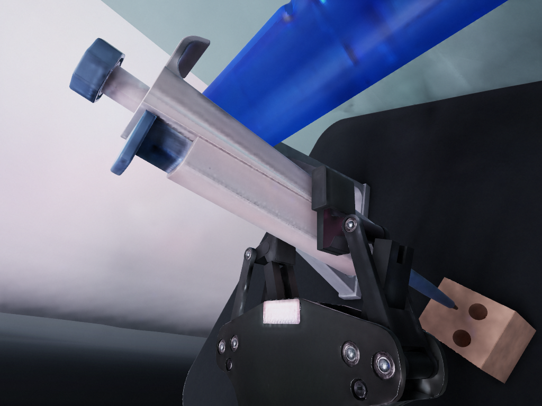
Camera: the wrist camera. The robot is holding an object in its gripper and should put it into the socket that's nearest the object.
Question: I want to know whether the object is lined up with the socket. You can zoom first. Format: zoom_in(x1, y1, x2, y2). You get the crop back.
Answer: zoom_in(430, 290, 530, 390)
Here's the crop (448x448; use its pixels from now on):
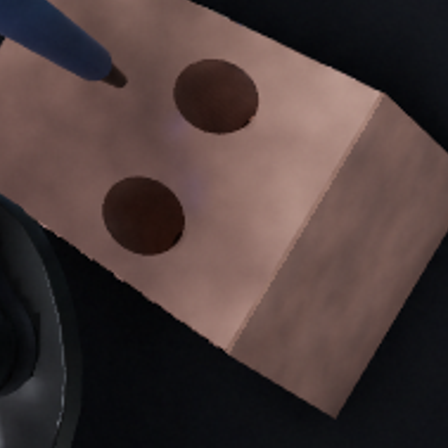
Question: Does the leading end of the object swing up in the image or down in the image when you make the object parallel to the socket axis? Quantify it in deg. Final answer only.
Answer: Down, 1°
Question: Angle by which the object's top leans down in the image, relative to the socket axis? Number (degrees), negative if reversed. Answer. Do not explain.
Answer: 1
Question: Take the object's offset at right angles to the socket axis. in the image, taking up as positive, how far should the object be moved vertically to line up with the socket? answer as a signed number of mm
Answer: +5.6 mm
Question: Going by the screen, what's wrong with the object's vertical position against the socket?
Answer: It's low
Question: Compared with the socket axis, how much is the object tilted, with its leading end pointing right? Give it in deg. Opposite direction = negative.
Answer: 1
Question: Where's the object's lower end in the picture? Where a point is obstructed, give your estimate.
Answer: (118, 79)
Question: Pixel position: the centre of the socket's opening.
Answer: (215, 96)
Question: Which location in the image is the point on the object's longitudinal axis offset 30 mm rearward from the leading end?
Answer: (23, 15)
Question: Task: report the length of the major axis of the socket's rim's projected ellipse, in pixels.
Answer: 86 px
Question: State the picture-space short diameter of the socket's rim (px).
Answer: 73 px
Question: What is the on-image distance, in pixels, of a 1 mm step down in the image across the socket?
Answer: 6.5
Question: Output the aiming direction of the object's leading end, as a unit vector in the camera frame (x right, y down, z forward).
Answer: [0.74, 0.47, 0.47]
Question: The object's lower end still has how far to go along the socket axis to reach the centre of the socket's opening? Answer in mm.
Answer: 29.6 mm
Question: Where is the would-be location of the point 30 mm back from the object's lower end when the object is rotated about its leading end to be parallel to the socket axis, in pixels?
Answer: (26, 9)
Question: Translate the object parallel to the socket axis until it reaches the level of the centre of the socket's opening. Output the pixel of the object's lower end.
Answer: (197, 140)
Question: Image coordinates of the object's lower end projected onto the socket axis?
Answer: (137, 32)
